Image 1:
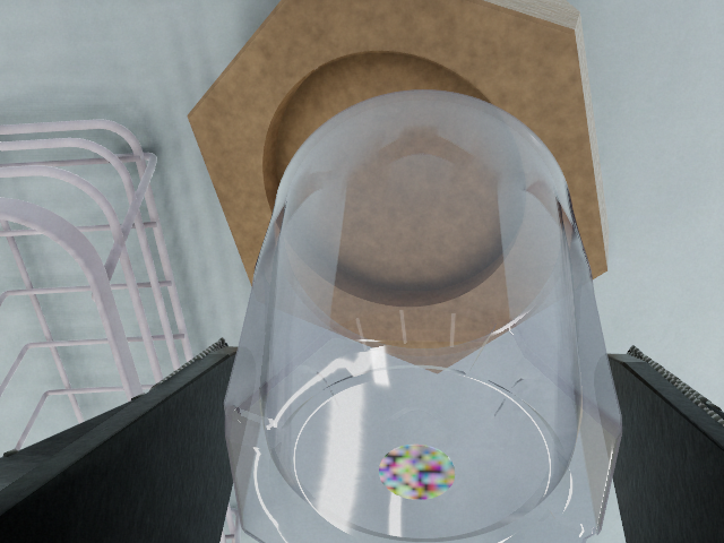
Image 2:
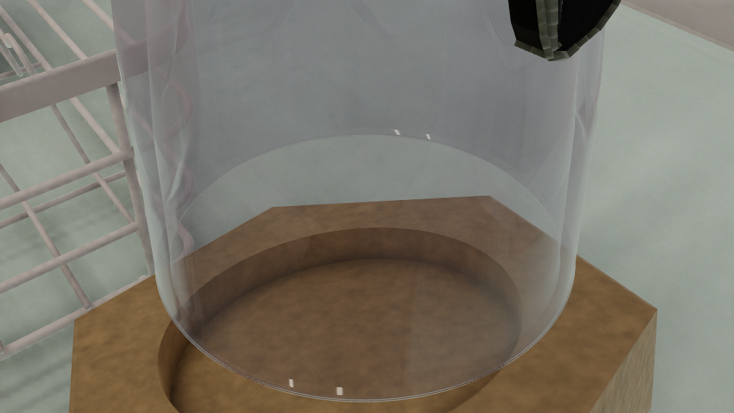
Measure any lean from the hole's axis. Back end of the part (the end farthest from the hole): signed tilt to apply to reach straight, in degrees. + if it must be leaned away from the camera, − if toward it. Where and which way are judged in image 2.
12°
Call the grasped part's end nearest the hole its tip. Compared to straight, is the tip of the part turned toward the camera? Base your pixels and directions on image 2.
No
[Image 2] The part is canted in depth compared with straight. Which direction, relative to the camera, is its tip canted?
Away from the camera
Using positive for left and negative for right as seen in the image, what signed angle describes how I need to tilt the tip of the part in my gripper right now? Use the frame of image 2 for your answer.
-6°
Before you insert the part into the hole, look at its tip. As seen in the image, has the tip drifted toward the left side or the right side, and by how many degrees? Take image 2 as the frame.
The left side, 6 degrees
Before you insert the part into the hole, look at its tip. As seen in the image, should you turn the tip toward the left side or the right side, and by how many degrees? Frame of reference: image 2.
The right side, 6 degrees
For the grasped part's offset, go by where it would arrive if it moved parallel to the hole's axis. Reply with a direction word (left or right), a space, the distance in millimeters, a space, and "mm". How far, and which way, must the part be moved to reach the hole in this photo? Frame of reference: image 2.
left 8.4 mm
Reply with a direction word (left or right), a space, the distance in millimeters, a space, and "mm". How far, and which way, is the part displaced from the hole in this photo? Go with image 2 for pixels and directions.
right 8.4 mm
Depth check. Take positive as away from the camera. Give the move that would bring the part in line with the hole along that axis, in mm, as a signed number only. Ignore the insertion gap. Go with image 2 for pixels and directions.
+15.5
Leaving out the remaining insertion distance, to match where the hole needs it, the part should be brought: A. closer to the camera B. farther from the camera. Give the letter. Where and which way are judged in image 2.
B
